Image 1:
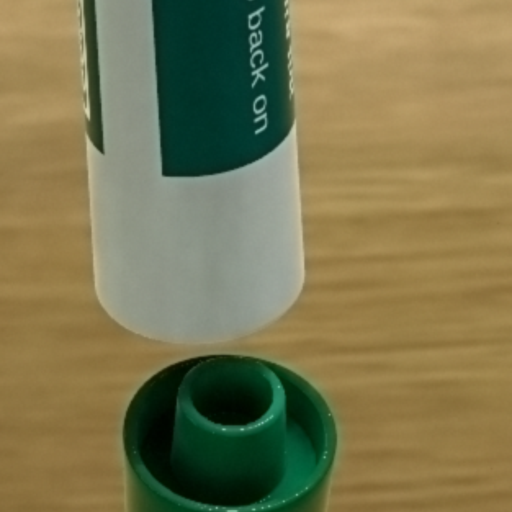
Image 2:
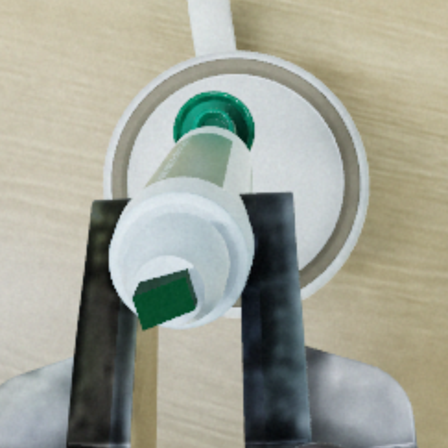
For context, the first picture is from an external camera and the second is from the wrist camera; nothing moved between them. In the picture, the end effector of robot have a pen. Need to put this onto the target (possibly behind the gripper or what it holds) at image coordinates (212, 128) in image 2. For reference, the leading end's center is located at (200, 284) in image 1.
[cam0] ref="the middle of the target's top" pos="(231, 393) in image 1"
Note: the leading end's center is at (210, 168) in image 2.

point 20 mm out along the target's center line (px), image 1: (239, 235)
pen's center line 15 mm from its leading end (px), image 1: (191, 143)
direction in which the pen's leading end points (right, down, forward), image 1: [0.02, 0.83, 0.56]
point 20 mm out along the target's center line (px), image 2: (208, 114)
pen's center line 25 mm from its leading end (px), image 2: (205, 183)
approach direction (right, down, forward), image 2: [0.06, 0.16, 0.99]
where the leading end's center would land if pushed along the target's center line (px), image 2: (211, 170)
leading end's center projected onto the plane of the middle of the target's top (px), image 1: (198, 317)

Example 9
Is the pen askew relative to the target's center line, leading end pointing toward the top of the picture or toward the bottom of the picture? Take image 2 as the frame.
up

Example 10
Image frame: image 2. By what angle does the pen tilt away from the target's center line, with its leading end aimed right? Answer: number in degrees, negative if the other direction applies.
-0.5

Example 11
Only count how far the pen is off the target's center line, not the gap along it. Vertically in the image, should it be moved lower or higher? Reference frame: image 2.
Higher
